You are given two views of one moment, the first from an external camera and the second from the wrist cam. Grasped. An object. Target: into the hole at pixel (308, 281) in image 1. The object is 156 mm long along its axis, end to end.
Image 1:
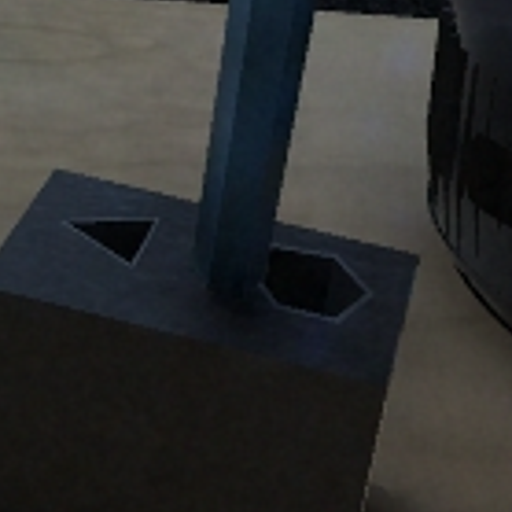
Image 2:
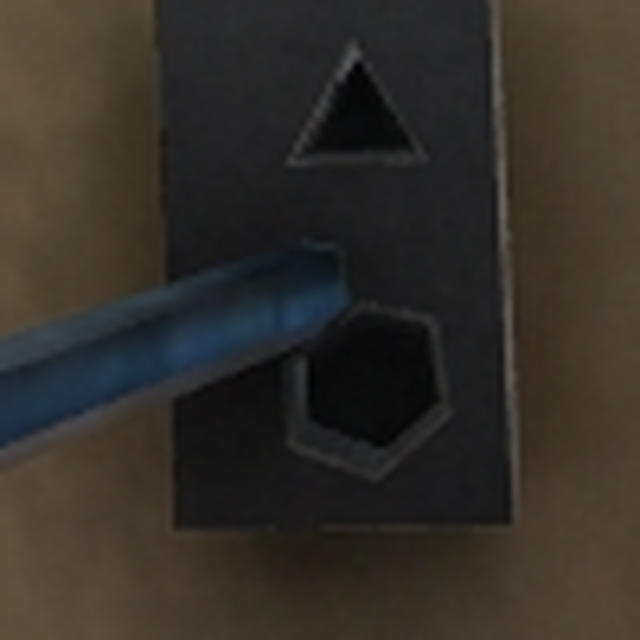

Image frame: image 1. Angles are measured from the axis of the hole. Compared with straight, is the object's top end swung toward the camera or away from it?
The top end is swung toward the camera.
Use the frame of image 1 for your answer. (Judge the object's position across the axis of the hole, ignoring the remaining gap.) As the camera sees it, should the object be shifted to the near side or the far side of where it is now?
the far side
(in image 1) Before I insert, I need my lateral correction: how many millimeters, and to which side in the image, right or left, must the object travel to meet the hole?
7.8 mm, right
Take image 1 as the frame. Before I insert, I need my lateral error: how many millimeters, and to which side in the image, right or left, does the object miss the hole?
7.8 mm, left
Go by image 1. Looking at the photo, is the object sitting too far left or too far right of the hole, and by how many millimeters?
Too far left, 7.8 mm
